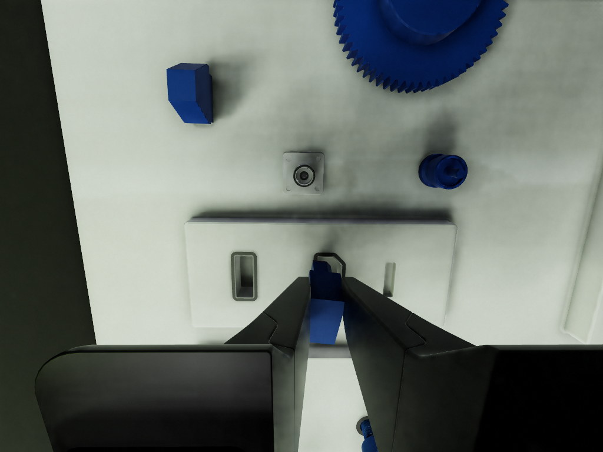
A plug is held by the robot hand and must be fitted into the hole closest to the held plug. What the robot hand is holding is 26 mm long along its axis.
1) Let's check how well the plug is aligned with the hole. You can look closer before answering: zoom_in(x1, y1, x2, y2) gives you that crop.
zoom_in(270, 230, 390, 350)
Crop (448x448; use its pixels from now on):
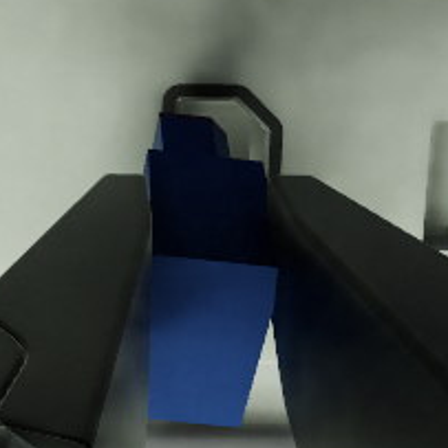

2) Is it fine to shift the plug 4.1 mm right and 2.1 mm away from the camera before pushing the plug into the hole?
Not yet. Tilt the plug's back end 4 degrees right and 14 degrees towards the camera, pivoting on its leading end. Then make that move, and guide it straight in.
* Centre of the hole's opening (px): (218, 174)
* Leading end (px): (182, 174)
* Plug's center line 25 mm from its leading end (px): (198, 336)
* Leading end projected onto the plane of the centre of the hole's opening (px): (180, 165)
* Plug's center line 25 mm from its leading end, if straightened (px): (202, 279)
